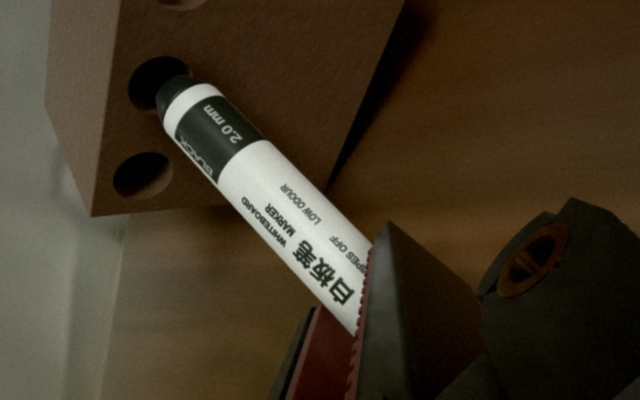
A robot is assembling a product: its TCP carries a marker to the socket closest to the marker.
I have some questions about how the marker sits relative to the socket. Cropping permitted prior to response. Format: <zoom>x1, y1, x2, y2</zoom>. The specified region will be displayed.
<zoom>10, 0, 300, 290</zoom>
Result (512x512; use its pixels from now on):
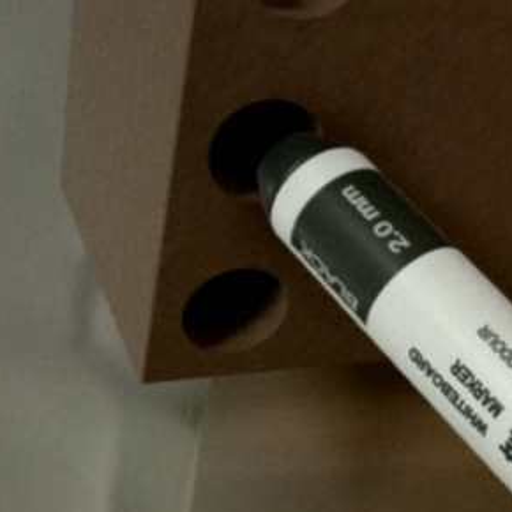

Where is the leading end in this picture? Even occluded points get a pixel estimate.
[287, 160]

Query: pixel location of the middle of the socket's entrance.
[267, 153]

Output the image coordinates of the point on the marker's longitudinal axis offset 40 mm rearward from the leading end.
[465, 346]

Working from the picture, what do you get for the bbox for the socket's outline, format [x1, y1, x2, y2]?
[208, 99, 324, 203]

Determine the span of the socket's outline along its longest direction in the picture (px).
120 px

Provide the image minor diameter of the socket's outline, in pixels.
100 px

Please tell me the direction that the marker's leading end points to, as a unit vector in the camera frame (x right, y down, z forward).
[-0.67, -0.67, 0.32]

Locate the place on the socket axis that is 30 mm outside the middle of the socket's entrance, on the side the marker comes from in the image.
[346, 273]

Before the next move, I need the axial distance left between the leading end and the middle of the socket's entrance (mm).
3.9 mm

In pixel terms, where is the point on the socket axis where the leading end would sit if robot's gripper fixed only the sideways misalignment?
[277, 167]

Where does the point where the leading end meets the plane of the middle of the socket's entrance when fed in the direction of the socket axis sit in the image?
[278, 146]

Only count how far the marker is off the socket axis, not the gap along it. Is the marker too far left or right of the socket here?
right

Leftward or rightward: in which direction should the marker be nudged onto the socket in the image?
Leftward

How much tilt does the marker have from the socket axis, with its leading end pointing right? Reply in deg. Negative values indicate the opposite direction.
-8

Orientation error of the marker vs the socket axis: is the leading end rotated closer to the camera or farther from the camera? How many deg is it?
Closer, 16°

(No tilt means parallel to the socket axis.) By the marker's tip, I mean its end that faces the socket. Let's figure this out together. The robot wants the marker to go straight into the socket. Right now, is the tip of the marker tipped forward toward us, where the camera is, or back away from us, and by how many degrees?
Forward toward us, 16 degrees.

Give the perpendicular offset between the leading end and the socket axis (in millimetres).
1.8 mm
